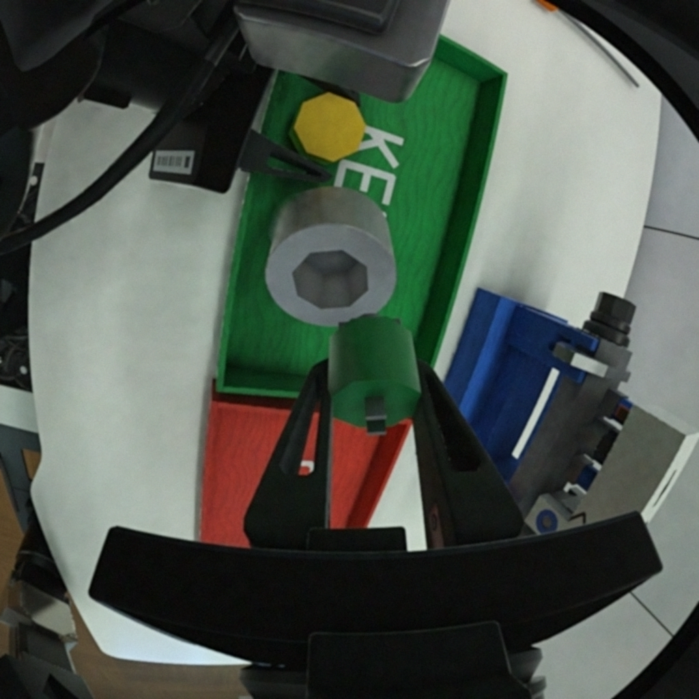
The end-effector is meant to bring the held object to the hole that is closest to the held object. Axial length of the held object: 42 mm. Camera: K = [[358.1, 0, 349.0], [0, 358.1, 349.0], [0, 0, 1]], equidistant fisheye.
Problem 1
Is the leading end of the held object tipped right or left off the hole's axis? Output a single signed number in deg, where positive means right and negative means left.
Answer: 0
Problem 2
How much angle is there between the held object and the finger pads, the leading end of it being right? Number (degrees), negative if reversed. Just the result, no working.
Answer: 0
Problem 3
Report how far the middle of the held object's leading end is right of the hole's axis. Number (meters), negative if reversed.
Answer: 0.015
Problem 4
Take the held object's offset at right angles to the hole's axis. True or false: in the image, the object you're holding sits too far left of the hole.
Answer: False
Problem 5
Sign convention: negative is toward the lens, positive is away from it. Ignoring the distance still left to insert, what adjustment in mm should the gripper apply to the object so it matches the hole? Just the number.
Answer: -3
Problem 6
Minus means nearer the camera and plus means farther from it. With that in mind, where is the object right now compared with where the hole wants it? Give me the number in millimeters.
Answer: +3 mm
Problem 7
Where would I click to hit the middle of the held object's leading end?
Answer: (369, 325)
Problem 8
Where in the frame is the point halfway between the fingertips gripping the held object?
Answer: (370, 370)
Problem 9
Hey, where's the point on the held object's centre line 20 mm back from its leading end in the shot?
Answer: (372, 367)
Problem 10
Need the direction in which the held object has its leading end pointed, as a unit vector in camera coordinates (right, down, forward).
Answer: [-0.01, -0.76, 0.65]
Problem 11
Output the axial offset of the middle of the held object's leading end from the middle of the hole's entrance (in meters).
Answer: 0.022
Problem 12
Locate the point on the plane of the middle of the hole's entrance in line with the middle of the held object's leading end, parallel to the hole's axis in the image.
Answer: (366, 286)
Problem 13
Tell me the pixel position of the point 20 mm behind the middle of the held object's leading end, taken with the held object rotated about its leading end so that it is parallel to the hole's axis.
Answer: (372, 367)
